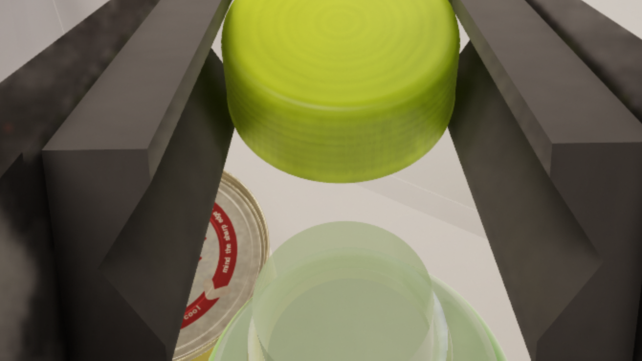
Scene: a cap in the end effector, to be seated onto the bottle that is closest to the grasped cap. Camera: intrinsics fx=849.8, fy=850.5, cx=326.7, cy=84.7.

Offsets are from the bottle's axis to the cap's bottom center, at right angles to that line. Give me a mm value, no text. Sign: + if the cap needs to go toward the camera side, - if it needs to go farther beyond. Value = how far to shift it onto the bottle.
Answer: 18
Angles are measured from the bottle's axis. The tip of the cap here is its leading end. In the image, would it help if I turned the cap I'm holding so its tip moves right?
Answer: Yes
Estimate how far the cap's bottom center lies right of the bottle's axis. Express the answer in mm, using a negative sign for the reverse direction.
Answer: 3
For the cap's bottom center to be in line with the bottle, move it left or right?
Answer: Left
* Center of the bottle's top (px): [342, 298]
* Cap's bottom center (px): [340, 91]
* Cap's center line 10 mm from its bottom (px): [340, 38]
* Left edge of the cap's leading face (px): [227, 99]
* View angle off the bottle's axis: 28 degrees
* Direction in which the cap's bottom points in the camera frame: [0.02, 0.67, 0.74]
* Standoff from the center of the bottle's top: 23 mm
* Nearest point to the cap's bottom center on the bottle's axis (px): [330, 206]
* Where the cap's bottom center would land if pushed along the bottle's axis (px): [350, 189]
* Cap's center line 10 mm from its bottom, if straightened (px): [335, 38]
